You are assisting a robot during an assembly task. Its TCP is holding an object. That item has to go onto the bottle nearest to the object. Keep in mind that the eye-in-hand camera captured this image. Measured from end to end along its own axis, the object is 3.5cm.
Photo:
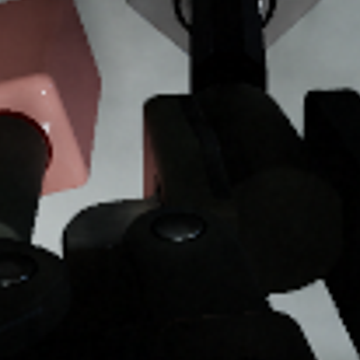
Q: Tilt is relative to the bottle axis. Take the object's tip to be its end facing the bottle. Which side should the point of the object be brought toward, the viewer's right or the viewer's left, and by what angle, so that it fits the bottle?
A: The viewer's right, 9°

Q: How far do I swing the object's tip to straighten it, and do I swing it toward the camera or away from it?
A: 11°, toward the camera

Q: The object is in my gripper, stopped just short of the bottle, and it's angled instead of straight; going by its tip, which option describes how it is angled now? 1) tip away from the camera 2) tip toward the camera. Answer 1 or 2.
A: 1
